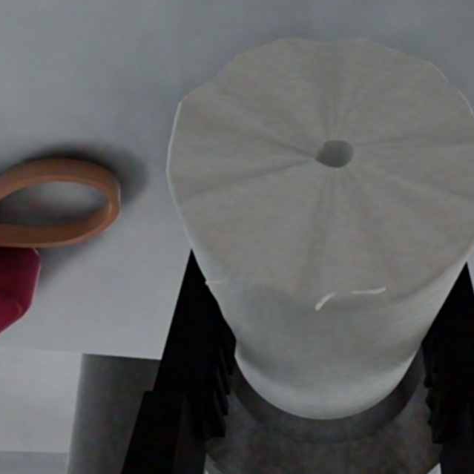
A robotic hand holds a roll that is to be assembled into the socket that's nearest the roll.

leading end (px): [323, 327]
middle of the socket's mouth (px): [323, 344]
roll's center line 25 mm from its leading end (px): [325, 284]
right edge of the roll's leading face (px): [415, 331]
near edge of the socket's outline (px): [320, 443]
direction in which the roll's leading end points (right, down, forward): [-0.01, 0.42, 0.91]
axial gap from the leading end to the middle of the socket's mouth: 4.0 mm
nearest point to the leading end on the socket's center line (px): [323, 336]
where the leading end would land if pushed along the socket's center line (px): [323, 335]
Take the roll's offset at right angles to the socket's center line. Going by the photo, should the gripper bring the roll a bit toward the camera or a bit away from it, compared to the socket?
A bit toward the camera, 2.3 mm.
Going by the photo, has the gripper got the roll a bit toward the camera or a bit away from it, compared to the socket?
A bit away from the camera, 2.3 mm.
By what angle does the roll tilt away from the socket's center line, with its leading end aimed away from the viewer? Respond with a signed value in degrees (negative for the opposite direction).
9
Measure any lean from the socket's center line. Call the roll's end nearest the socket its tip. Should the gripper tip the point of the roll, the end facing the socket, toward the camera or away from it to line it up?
Toward the camera
